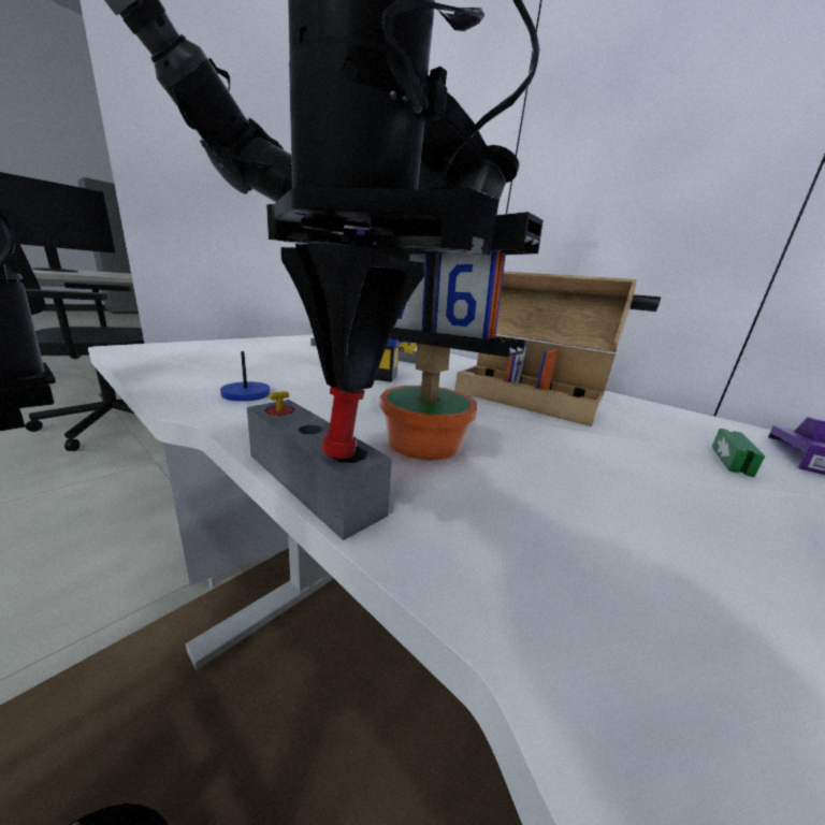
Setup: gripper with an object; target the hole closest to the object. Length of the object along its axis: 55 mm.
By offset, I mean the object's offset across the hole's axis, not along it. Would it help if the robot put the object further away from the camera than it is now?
Yes

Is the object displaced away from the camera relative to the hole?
No

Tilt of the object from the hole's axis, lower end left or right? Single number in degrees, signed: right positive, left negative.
-7
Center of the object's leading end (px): (338, 452)
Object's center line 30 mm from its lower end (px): (345, 405)
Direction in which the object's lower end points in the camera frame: [-0.19, 0.95, 0.26]
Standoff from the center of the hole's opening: 3 mm
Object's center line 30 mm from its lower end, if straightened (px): (339, 405)
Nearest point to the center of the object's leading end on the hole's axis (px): (349, 449)
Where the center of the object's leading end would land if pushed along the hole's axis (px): (338, 457)
